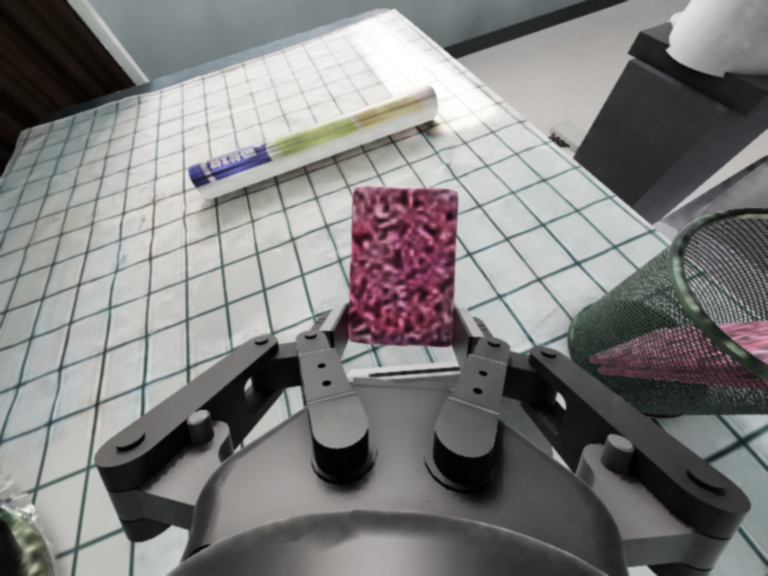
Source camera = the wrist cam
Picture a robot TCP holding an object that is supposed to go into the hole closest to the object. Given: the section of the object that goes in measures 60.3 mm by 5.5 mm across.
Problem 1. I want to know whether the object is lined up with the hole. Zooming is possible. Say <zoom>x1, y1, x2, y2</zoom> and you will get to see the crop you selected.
<zoom>270, 110, 600, 440</zoom>
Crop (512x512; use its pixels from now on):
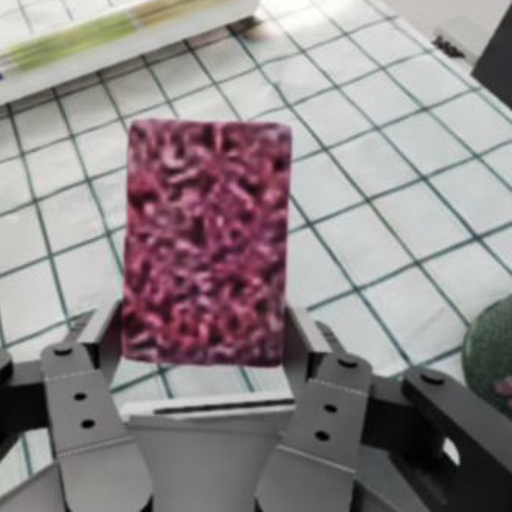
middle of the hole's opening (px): [233, 406]
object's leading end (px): [201, 365]
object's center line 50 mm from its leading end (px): [205, 230]
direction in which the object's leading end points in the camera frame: [-0.03, 1.00, 0.00]
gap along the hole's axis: 17 mm
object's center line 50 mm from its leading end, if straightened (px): [188, 231]
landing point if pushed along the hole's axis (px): [206, 409]
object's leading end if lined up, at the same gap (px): [228, 361]
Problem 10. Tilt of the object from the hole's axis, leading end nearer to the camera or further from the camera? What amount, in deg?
nearer, 1.5°
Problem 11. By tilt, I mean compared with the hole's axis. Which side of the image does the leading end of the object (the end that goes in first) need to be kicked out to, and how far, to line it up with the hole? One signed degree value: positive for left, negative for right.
-7.4°
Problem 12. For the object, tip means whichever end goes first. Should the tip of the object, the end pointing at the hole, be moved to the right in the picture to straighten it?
Yes
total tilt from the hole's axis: 7.6°
